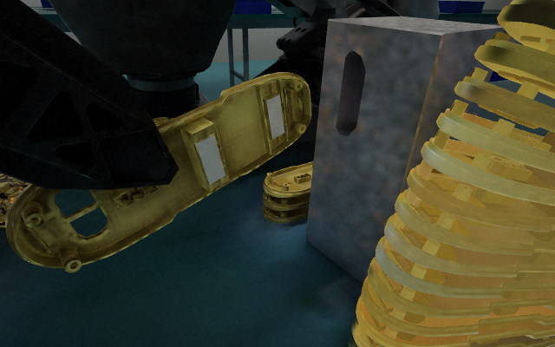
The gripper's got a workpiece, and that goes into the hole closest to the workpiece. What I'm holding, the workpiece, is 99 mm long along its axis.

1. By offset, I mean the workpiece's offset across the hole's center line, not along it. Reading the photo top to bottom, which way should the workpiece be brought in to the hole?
Toward the bottom
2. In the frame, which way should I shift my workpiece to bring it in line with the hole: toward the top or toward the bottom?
bottom
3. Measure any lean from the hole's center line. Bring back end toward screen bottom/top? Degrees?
Toward screen top, 11.5°
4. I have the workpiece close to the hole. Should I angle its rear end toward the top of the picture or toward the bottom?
Top
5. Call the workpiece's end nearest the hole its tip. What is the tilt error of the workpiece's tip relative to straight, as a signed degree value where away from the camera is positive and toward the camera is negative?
-4.2°
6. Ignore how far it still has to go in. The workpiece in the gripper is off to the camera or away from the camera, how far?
To the camera, 1.2 mm.
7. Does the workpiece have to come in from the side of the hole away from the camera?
No
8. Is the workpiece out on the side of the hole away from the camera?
No
